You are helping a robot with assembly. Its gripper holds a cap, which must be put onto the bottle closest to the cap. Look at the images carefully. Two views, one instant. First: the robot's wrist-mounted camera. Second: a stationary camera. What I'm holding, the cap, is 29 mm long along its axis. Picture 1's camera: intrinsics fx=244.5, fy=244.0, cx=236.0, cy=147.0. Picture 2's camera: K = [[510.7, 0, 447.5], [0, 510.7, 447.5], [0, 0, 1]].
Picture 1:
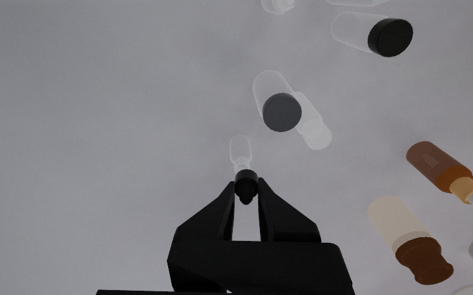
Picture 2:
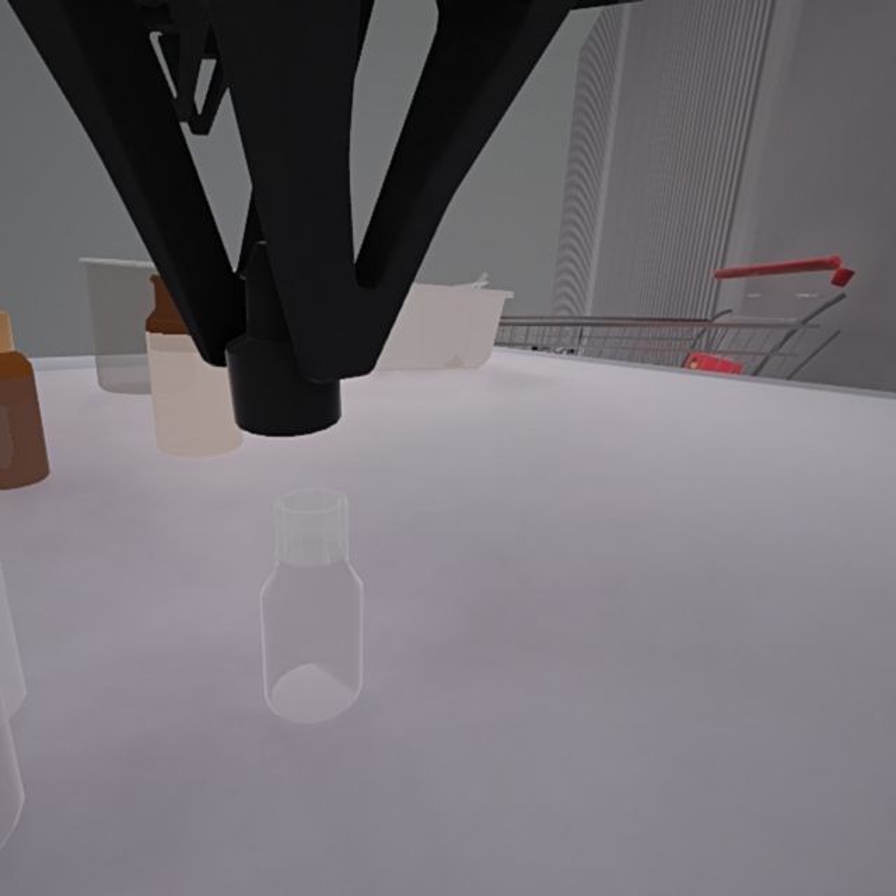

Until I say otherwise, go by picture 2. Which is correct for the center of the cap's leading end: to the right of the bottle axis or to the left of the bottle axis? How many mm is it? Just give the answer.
Left, 3.5 mm
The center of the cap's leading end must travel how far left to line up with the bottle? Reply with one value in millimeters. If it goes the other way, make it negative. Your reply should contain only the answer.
-3.5
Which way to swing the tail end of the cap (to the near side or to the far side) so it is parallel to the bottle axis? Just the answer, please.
Far side
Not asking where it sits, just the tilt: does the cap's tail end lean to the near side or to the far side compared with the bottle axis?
Near side
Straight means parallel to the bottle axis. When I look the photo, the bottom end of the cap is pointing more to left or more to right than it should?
right
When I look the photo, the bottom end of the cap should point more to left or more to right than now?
left
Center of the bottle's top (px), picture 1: x=242, y=169
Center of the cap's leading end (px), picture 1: x=246, y=179
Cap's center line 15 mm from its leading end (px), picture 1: x=246, y=190
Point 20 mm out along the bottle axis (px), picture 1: x=243, y=185
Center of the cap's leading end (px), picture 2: x=289, y=416
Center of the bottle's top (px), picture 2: x=311, y=499
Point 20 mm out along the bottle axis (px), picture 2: x=309, y=396
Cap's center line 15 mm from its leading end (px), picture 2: x=281, y=333
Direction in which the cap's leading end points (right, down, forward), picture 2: [-0.04, 0.90, 0.43]
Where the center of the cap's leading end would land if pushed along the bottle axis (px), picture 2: x=292, y=500
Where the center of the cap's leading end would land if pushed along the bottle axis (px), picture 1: x=245, y=167
